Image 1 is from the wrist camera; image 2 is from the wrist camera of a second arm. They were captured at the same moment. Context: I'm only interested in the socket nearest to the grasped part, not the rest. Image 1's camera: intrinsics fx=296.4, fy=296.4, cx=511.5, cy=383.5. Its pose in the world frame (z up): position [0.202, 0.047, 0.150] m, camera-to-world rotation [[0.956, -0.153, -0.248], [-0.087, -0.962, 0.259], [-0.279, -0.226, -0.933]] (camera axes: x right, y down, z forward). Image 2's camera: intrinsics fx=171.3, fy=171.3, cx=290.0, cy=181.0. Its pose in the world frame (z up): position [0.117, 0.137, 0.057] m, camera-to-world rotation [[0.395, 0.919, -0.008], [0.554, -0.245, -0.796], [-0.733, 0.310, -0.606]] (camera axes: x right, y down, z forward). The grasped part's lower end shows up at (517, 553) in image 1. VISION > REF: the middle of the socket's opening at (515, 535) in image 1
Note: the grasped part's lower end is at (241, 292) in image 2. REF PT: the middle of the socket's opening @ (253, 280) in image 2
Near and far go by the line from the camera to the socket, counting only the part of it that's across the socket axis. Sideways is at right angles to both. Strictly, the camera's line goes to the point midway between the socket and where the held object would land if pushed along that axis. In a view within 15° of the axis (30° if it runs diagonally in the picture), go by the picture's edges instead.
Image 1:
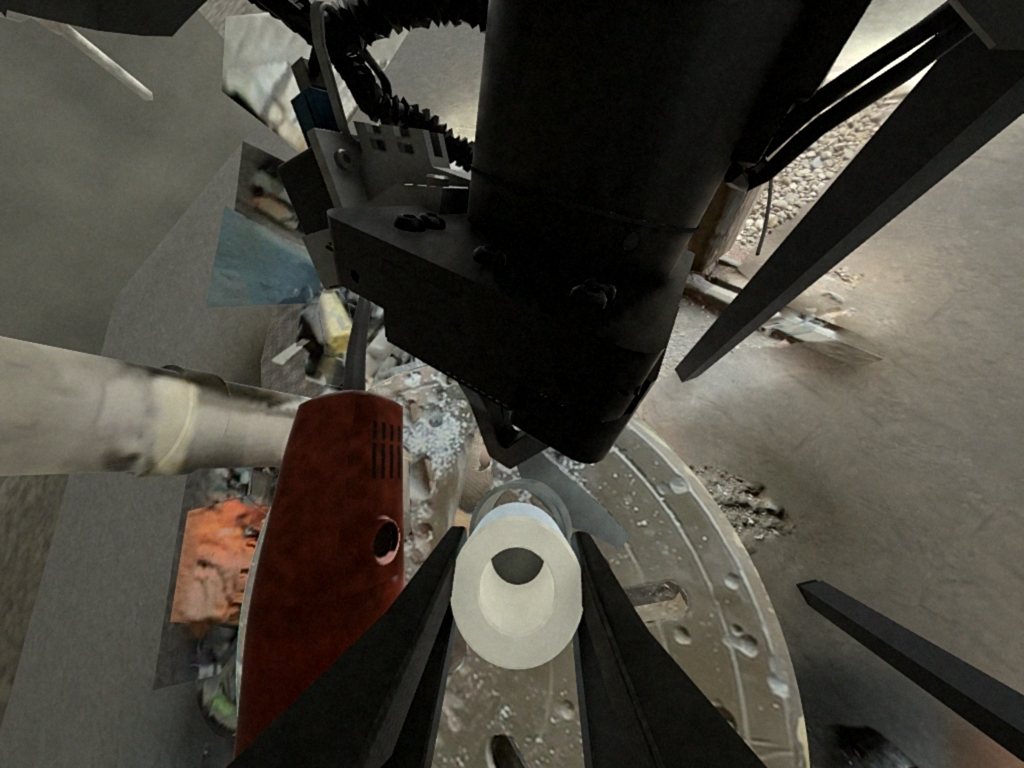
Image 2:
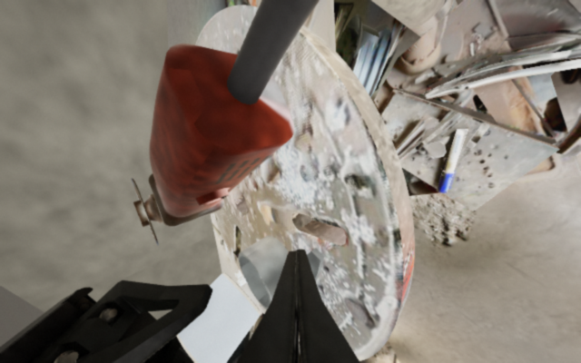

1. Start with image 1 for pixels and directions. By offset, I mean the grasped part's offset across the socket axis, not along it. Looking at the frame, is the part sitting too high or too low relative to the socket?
Too low
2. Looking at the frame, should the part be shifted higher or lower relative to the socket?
Higher
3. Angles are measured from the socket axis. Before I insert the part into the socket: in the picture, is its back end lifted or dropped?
Lifted
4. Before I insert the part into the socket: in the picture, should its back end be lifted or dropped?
Dropped
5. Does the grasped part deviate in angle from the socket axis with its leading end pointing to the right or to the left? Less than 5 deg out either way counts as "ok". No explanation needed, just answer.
Left
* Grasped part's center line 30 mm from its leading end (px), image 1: (516, 586)
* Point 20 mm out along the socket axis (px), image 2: (223, 303)
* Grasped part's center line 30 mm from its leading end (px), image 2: (198, 343)
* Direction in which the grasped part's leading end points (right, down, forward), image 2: [0.60, -0.53, 0.59]
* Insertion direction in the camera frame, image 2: [0.73, -0.31, 0.61]
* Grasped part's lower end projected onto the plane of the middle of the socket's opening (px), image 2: (252, 283)
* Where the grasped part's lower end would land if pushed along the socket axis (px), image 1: (523, 546)
